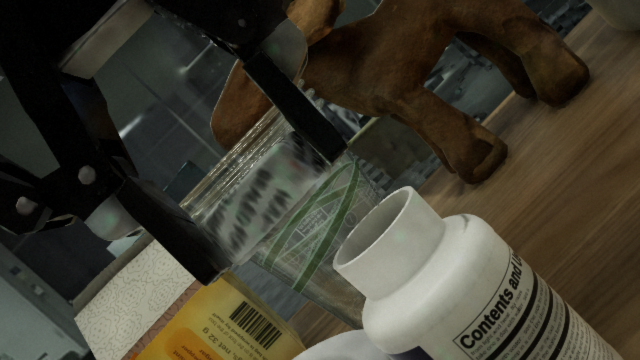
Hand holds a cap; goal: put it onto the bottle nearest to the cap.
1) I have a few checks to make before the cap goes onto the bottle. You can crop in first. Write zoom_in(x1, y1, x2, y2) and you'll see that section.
zoom_in(170, 80, 450, 360)
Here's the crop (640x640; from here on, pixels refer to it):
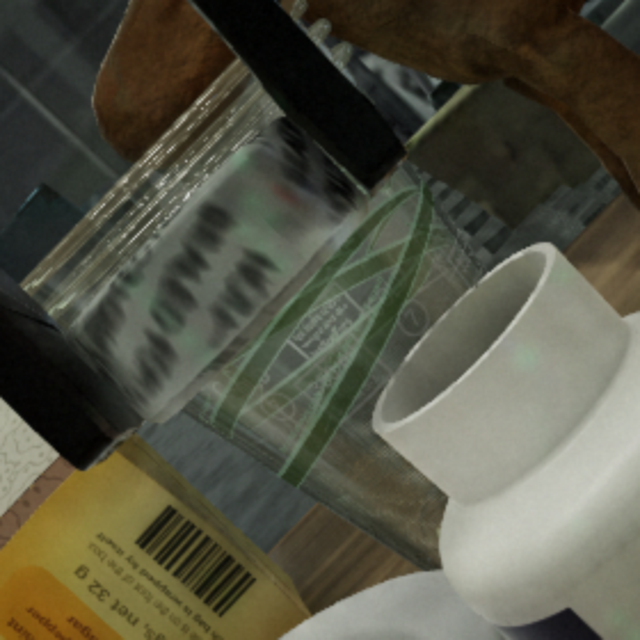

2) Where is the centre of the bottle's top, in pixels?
(461, 334)

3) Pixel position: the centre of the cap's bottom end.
(266, 317)

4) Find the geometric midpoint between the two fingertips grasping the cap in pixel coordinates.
(267, 320)

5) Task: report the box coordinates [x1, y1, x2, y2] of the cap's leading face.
[156, 207, 375, 429]

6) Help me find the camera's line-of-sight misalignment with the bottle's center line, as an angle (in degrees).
77°

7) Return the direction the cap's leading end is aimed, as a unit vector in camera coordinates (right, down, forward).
[0.71, 0.70, 0.03]

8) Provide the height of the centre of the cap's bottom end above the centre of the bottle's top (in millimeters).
17.5 mm

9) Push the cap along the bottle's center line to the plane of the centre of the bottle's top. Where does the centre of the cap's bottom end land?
(365, 411)

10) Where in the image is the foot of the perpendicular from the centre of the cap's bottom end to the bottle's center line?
(358, 235)

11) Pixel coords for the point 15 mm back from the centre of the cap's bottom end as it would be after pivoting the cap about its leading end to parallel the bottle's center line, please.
(179, 235)

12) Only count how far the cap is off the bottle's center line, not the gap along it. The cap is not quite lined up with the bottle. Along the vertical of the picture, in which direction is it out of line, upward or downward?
Downward

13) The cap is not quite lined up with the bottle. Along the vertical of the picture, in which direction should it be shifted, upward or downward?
Upward

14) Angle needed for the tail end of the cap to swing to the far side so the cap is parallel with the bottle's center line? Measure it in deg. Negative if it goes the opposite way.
-5

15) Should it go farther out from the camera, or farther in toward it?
Farther in toward the camera, 9.5 mm.

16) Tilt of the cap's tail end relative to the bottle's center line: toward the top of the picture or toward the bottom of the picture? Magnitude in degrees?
up, 1°
